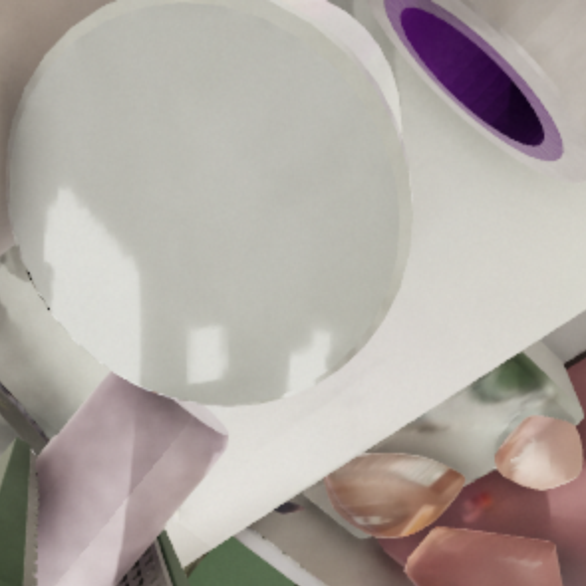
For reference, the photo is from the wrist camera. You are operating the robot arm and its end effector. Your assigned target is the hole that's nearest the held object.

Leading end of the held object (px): (181, 395)
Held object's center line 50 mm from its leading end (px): (65, 536)
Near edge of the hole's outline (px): (490, 57)
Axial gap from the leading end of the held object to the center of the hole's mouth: 94 mm
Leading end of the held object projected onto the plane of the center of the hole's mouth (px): (467, 81)
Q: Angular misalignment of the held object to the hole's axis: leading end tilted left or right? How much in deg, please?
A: Left, 2.8 degrees
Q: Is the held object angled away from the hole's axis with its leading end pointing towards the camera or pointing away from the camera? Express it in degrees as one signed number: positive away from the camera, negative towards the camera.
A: 16.1
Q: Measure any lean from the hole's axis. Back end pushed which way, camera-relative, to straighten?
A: Away from the camera.
